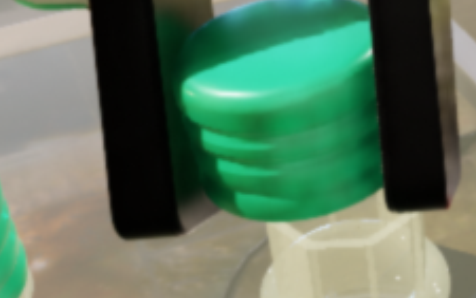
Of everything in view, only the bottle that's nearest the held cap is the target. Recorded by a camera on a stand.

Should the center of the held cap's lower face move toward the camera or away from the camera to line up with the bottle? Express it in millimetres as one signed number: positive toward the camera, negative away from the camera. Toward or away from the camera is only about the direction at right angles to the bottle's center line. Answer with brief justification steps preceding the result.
Bottom at (309, 160), bottle at (345, 196)
Gap along the axis ≈ 6.8 mm
Pushed straight on, it lands at (315, 202)
Its miss has a component of 0.7 px toward the camera
Scale that way ≈ 5.01 px/mm
Offset = 0.7 / 5.01 = 0.1 mm
Answer: -0.1
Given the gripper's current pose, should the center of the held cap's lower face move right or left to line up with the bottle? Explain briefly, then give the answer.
Bottom at (309, 160), bottle at (345, 196)
Gap along the axis ≈ 6.8 mm
Pushed straight on, it lands at (315, 202)
Its miss has a component of 30.3 px left
Scale that way ≈ 8.07 px/mm
Offset = 30.3 / 8.07 = 3.8 mm
Answer: Right
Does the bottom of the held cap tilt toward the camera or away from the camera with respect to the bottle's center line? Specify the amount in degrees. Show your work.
If it were straight, the held cap would be seen about 52° from end-on
It's seen about 56° from end-on
Its top leans 56 - 52 = 4° away from the camera, so its bottom points toward the camera
Answer: Toward, 4°
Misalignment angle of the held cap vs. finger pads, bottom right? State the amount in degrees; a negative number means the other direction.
0
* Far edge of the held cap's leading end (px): (304, 107)
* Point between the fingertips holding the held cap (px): (306, 199)
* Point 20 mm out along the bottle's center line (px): (329, 67)
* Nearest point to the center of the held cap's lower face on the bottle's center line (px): (340, 155)
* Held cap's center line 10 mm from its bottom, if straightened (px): (300, 95)
